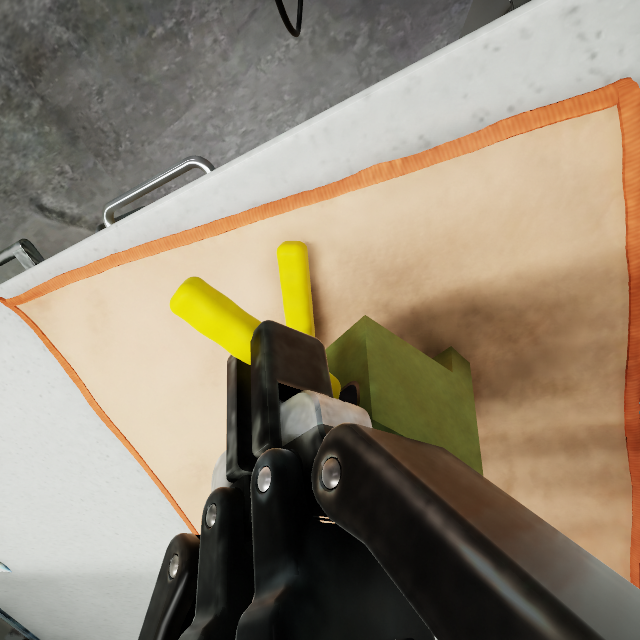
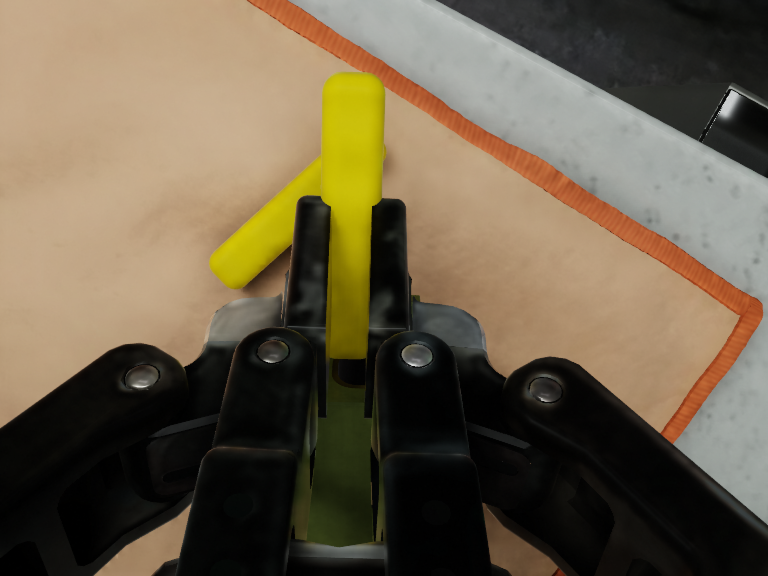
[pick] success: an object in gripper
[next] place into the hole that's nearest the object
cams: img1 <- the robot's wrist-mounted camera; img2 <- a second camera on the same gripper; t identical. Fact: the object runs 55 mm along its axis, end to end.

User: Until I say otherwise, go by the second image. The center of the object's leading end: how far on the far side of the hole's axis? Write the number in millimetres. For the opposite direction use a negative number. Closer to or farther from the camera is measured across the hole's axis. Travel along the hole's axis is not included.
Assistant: 4
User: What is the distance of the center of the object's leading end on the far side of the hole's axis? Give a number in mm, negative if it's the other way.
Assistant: 4
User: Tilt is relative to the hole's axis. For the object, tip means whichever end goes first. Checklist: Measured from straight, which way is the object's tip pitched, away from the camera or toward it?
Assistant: The tip is pitched 10.3° toward the camera.
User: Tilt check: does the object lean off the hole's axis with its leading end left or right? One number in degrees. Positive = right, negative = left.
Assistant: 0.1
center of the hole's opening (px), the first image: x=343, y=405
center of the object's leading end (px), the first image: x=332, y=400
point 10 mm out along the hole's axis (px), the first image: x=315, y=390
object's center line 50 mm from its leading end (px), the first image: x=193, y=300
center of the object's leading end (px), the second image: x=347, y=355
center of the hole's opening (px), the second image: x=368, y=368
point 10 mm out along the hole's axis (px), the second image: x=370, y=325
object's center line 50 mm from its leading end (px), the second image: x=353, y=101
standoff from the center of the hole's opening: 0 mm
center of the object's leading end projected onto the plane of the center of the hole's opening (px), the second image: x=347, y=356
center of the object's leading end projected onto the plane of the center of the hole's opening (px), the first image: x=333, y=400
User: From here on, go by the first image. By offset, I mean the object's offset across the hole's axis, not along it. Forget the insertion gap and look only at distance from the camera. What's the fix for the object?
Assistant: Move it toward the camera.
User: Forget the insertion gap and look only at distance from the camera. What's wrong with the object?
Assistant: Too far from the camera.
